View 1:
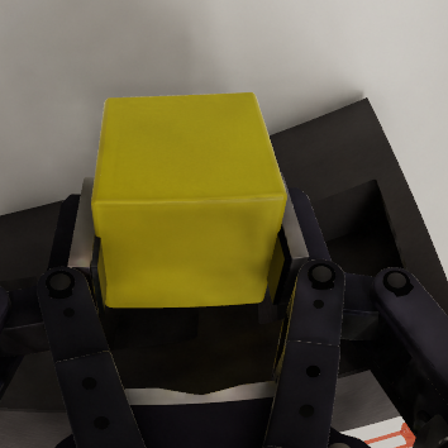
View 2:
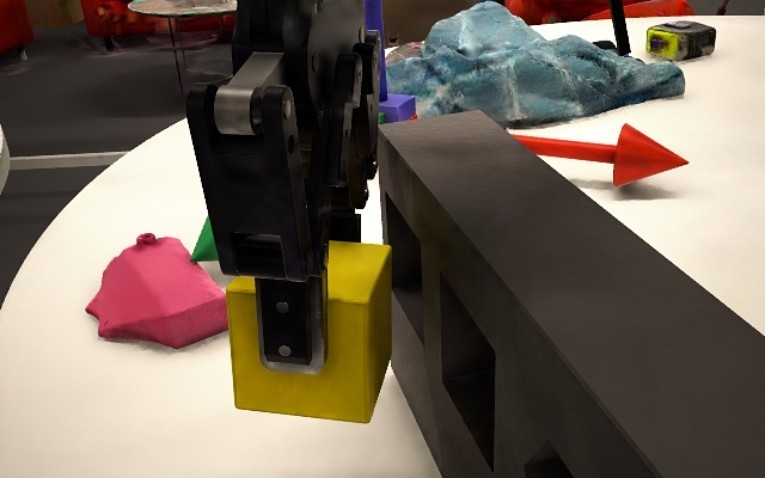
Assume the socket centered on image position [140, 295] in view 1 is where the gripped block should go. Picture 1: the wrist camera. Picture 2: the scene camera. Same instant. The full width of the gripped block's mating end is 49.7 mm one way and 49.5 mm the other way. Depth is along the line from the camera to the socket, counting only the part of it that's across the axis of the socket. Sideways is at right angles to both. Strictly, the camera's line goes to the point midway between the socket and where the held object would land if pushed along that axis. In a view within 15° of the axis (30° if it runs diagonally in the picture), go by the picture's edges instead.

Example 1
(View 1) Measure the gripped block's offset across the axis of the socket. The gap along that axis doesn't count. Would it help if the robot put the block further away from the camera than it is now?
Yes
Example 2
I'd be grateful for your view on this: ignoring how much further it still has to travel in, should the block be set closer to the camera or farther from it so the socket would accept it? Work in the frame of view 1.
farther
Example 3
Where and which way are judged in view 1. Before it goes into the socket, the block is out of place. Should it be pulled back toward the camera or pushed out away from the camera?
Pushed out
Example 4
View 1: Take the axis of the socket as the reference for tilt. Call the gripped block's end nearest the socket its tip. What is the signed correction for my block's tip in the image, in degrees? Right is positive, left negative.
20°
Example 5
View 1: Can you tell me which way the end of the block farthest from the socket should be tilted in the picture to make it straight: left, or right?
Left
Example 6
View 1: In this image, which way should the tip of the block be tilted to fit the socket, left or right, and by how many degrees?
Right, 20 degrees
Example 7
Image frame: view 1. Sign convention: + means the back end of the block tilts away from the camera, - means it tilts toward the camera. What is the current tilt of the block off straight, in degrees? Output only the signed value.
-17
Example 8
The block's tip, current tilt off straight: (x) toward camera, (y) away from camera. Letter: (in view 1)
y
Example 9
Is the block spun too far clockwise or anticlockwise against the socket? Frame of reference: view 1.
anticlockwise
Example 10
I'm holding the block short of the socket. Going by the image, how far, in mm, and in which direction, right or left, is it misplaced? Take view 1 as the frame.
21.9 mm, right
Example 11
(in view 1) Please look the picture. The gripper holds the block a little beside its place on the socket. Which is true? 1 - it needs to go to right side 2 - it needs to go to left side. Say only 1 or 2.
2
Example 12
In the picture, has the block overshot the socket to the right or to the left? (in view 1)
It has overshot to the right.
